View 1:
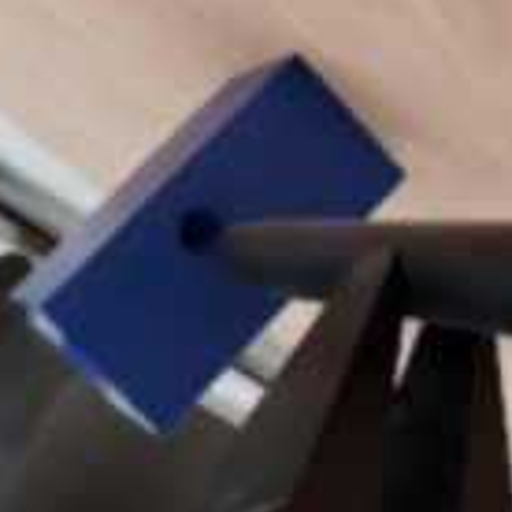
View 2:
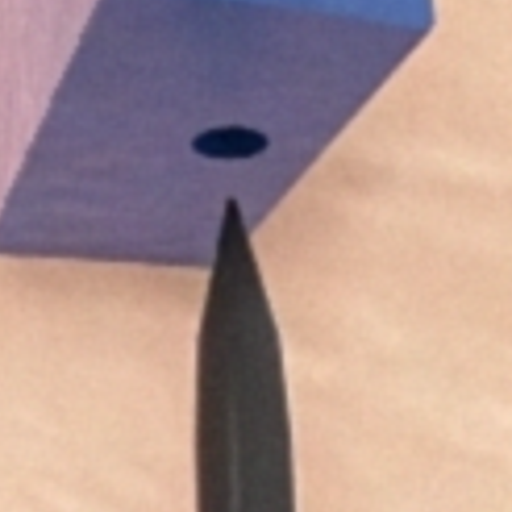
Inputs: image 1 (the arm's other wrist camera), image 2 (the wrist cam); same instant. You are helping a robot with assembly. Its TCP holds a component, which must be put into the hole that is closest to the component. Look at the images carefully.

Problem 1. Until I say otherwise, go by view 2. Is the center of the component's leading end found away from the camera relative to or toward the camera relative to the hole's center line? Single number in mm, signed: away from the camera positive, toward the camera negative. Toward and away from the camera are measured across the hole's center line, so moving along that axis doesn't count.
-3
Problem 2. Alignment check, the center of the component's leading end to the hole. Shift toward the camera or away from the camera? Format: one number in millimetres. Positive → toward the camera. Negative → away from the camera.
-3
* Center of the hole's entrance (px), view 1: (201, 232)
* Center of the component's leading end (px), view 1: (208, 252)
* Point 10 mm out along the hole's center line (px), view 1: (221, 232)
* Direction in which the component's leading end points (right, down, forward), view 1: [-0.26, 0.07, 0.96]
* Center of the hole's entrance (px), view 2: (230, 143)
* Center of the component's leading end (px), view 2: (231, 199)
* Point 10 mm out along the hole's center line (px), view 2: (235, 237)
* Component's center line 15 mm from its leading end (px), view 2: (238, 350)
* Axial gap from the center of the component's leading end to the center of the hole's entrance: 7 mm
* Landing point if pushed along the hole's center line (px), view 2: (227, 129)
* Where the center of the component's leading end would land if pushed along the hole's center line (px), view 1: (193, 250)
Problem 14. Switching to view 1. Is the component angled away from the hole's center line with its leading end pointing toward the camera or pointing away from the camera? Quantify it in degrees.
0 deg
